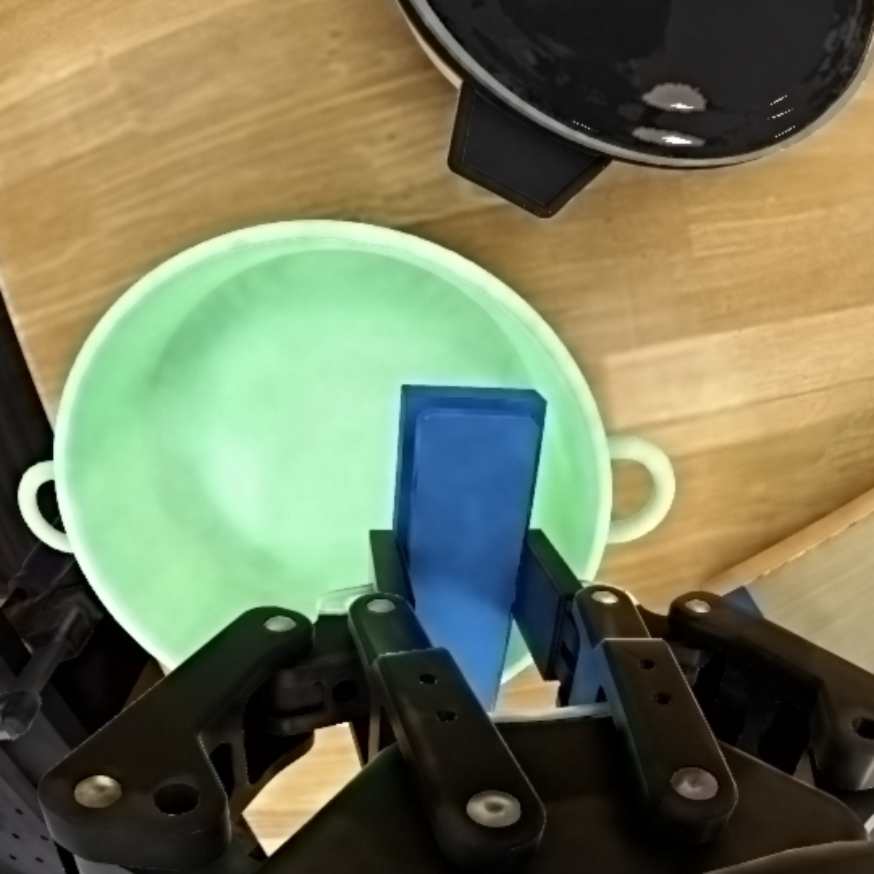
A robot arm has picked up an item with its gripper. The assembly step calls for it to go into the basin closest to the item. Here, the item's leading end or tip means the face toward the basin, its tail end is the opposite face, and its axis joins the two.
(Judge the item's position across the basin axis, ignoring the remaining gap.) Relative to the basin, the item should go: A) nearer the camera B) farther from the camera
A

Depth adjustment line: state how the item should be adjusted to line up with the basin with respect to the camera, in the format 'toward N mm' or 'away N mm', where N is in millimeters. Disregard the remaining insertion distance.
toward 4.3 mm

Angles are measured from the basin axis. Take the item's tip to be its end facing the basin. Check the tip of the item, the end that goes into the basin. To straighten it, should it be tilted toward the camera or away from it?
Toward the camera

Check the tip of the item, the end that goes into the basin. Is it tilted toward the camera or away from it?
Away from it

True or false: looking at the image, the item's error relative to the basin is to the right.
True

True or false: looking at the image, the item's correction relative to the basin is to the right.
False

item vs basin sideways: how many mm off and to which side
35.8 mm, right

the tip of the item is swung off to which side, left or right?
left

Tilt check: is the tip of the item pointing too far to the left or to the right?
left

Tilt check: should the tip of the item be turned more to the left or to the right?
right
